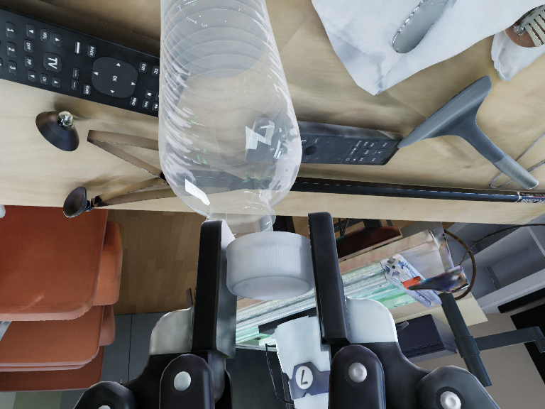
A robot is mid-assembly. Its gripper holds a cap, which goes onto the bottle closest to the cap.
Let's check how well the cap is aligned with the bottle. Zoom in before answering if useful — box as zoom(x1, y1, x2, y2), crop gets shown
zoom(200, 50, 460, 310)
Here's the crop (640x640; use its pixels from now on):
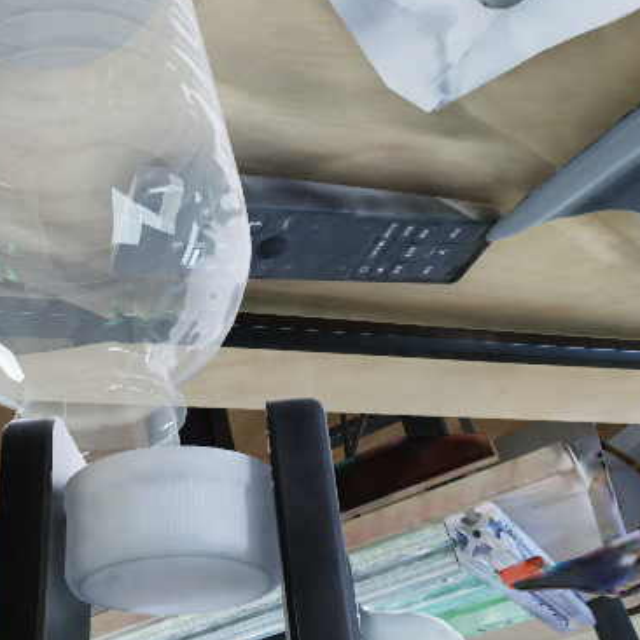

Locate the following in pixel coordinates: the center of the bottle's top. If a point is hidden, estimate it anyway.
[101, 429]

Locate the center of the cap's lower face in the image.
[174, 493]

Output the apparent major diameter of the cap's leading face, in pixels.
222 px

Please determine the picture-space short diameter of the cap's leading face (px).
89 px

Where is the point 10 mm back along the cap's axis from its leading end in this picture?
[176, 569]

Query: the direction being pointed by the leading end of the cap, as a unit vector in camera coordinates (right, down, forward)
[-0.03, -0.86, 0.51]

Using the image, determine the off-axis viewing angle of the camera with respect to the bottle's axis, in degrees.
61°

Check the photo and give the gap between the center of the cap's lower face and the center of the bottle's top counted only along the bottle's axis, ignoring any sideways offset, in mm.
20.5 mm

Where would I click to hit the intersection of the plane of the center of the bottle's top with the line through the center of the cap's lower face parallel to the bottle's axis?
[151, 361]

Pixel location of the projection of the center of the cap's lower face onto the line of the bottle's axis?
[116, 552]

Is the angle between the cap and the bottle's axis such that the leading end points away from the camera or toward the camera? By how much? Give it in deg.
toward, 1°

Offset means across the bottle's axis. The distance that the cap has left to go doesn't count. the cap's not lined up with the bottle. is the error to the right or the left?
to the right

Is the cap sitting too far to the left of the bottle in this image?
No

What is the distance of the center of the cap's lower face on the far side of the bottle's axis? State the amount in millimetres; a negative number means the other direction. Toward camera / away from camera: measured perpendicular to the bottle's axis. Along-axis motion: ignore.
-17.0

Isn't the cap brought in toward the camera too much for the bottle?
Yes

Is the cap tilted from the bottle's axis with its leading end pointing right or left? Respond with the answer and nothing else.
right

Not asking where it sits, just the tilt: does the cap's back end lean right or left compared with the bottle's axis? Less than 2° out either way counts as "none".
left
